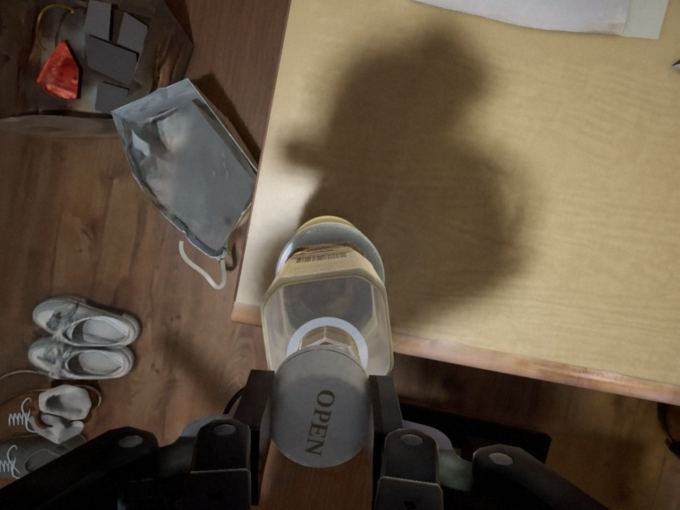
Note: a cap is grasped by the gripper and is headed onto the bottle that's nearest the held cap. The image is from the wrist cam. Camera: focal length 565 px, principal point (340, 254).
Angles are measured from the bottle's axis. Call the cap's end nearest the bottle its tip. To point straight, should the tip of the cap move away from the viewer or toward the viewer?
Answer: away

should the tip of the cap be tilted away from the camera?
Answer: yes

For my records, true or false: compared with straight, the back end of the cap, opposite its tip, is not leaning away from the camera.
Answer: False

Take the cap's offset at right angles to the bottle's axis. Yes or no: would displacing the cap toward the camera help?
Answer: No

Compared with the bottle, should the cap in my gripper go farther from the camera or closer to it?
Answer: It should go farther from the camera.

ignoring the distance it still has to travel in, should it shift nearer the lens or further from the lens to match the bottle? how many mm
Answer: further from the lens, 3 mm

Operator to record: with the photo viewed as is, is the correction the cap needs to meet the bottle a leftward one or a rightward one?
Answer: Rightward

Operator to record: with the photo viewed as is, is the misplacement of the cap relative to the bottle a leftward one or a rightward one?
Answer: Leftward

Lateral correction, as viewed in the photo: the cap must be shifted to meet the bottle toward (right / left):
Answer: Right
